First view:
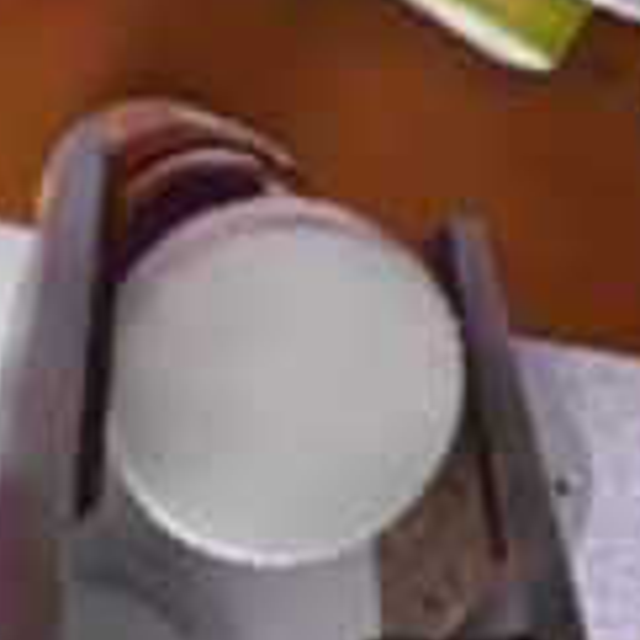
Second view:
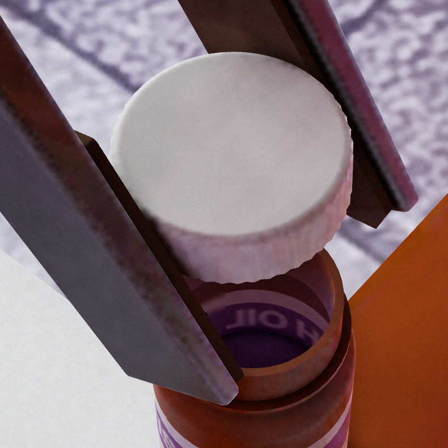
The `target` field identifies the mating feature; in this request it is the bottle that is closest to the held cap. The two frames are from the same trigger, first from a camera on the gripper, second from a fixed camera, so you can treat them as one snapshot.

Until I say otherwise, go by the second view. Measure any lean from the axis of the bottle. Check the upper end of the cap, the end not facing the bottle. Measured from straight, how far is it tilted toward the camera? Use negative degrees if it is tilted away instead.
-2°

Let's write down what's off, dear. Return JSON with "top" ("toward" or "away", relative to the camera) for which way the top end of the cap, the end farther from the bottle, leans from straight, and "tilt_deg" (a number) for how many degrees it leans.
{"top": "away", "tilt_deg": 2}

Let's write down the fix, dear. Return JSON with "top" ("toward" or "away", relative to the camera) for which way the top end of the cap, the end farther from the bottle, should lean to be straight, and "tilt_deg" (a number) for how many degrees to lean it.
{"top": "toward", "tilt_deg": 2}

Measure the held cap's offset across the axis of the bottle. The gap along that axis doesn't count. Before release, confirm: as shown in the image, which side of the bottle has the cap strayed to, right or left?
Left

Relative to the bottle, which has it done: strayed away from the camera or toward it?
away

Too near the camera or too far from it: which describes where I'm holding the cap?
Too far from it.
